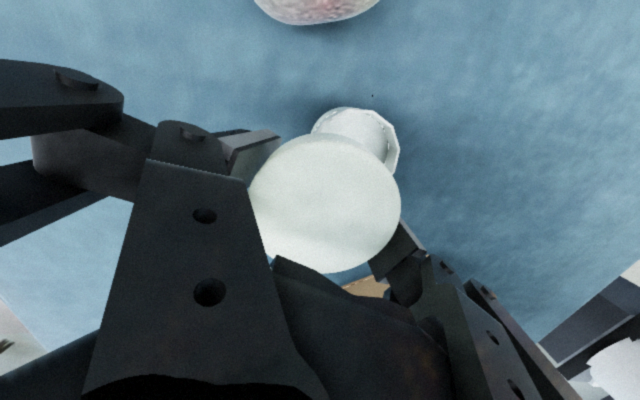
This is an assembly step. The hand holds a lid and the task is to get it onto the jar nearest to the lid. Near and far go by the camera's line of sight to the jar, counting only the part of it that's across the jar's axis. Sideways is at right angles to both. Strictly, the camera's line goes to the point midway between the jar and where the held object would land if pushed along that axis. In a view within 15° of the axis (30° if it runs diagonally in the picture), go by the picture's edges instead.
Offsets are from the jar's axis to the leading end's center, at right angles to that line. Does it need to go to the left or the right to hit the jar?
right
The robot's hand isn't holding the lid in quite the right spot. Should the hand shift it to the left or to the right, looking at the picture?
It should shift it to the right.
